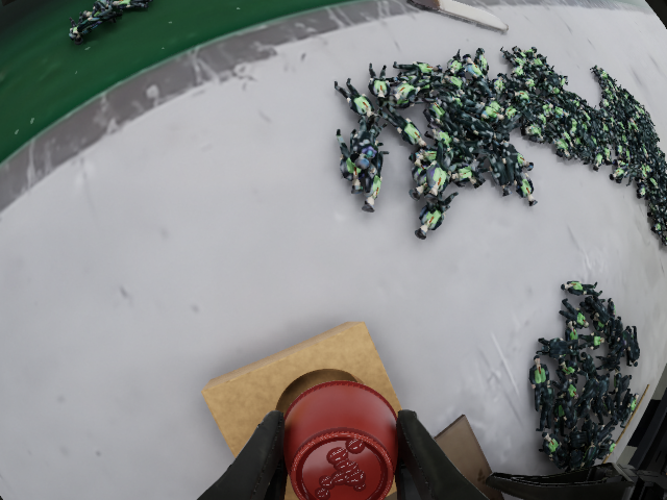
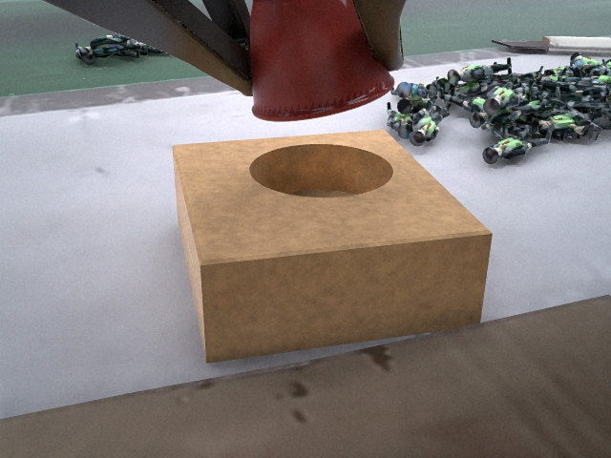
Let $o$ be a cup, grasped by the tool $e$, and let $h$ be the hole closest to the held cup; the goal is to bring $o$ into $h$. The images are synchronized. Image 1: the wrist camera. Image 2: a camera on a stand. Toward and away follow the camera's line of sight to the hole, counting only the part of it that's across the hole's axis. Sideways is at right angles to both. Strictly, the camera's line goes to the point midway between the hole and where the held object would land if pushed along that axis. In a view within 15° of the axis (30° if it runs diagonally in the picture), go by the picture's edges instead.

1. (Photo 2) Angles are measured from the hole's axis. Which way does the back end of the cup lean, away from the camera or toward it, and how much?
Away from the camera, 2 degrees.
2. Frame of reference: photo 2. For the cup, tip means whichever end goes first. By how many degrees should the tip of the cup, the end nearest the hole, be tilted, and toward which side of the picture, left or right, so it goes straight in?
13° to the left
